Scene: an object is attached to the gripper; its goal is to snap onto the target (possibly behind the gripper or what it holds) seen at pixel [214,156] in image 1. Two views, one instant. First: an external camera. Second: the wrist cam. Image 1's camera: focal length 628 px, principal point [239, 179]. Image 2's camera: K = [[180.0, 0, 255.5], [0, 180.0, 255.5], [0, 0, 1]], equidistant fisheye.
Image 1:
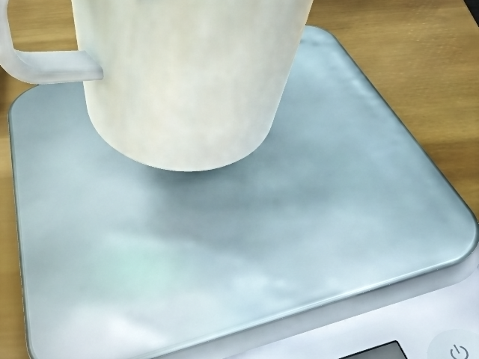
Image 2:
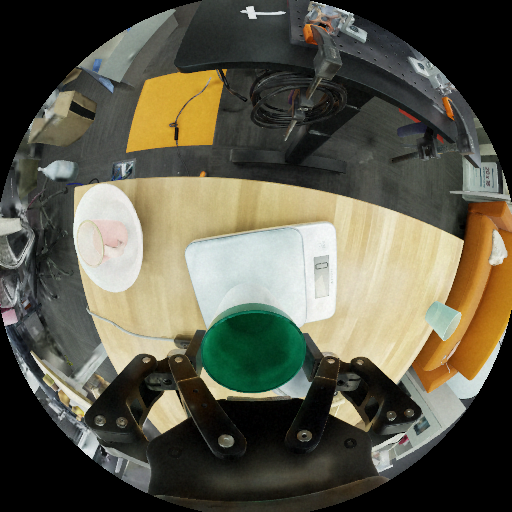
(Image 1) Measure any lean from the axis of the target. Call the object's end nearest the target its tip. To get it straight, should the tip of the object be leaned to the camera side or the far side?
Lean it 4° to the camera side.

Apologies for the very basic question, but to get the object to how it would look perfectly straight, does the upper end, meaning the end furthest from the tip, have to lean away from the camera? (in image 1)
Yes

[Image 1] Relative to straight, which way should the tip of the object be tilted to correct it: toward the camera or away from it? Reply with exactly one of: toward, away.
toward

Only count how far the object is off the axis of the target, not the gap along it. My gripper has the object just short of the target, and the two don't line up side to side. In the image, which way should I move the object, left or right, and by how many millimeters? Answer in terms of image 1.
Right, 9.1 mm

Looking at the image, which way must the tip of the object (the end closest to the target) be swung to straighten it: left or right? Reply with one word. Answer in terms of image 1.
right

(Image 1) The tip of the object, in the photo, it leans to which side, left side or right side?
left
